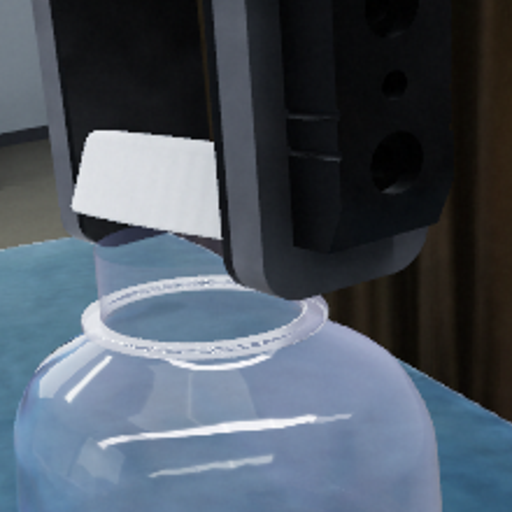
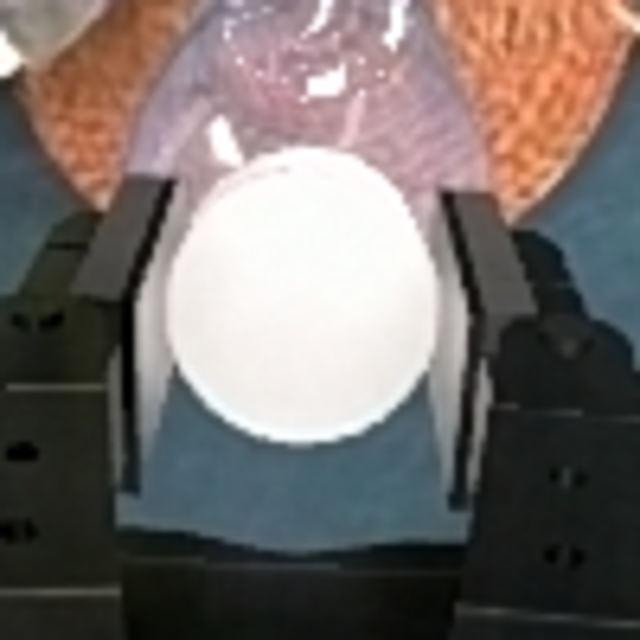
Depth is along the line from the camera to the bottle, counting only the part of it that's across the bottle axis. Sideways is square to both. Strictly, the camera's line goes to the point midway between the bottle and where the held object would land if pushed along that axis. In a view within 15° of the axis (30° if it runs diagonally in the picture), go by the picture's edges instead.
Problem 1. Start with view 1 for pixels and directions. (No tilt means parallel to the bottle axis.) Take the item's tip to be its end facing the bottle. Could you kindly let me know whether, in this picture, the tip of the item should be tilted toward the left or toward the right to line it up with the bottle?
The tip should be tilted toward the right.

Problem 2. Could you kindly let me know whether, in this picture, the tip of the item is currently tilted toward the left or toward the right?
The tip is tilted toward the left.

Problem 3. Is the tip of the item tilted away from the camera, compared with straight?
No
